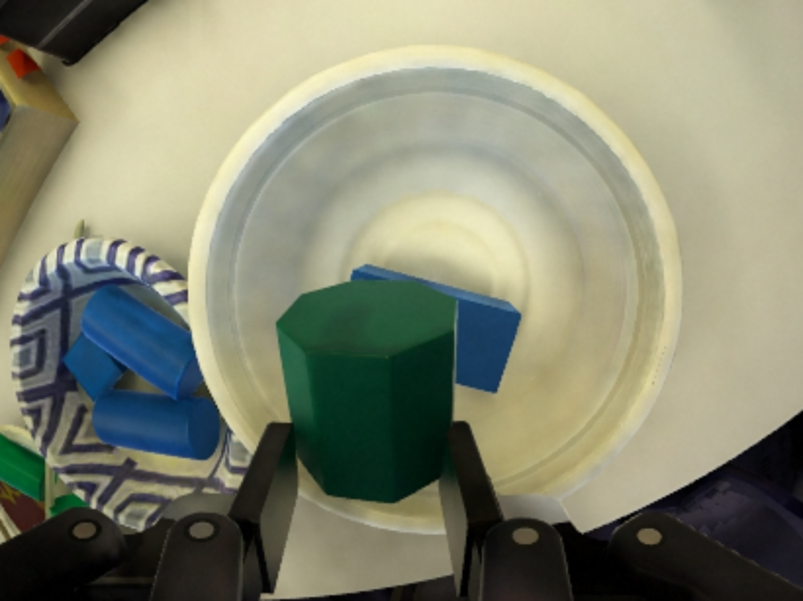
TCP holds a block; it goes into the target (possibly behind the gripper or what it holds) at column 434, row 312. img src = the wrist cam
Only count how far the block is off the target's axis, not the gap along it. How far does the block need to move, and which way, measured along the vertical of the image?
8.6 mm toward the top
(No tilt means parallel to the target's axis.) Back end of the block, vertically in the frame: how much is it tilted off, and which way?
14°, down
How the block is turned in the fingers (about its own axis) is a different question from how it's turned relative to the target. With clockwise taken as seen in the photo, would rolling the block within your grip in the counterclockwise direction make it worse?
Yes
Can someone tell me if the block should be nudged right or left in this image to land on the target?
It should be nudged right.
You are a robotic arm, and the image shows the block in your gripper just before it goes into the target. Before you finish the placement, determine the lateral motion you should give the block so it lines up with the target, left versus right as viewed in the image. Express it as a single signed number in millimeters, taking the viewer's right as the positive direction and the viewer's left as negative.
+12.4 mm
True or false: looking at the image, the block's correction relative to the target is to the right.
True
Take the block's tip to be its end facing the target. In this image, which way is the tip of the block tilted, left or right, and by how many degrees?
Right, 3 degrees
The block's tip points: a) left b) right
b
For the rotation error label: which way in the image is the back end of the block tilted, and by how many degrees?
Left, 3°
